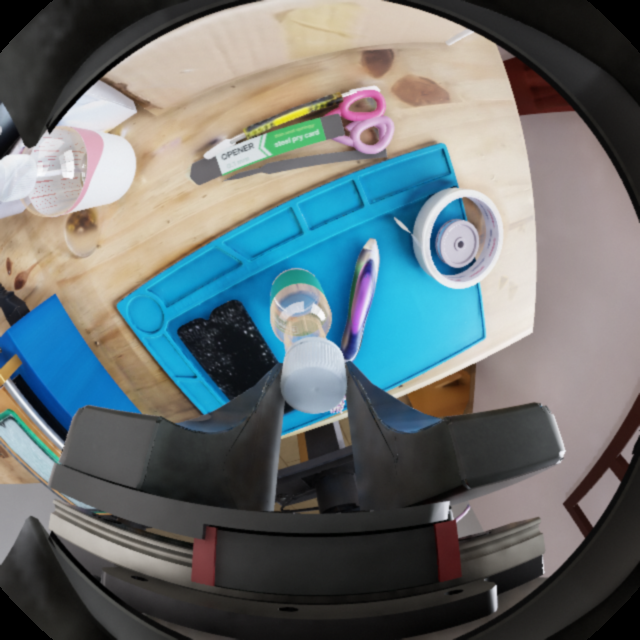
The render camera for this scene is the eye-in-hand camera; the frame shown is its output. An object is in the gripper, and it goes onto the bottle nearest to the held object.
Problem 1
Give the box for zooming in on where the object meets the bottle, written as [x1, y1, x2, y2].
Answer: [260, 300, 380, 420]
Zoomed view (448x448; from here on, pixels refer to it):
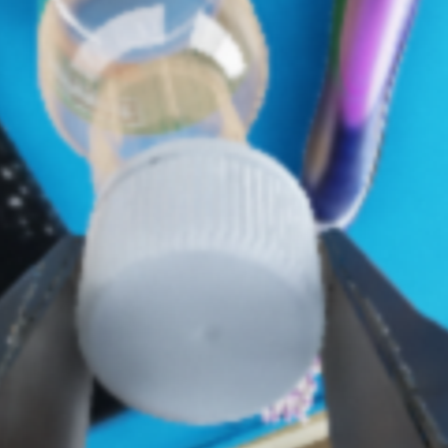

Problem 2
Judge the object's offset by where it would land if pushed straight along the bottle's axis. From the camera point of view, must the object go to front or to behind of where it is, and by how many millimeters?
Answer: To behind, 5 mm
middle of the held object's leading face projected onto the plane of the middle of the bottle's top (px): (184, 158)
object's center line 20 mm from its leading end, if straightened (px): (222, 325)

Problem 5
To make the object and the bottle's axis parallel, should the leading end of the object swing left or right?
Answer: left

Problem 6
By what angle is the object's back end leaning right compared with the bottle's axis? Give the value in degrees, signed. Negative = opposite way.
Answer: -8
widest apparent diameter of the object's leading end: 224 px
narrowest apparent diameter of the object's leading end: 184 px
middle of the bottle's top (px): (177, 185)
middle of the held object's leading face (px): (201, 234)
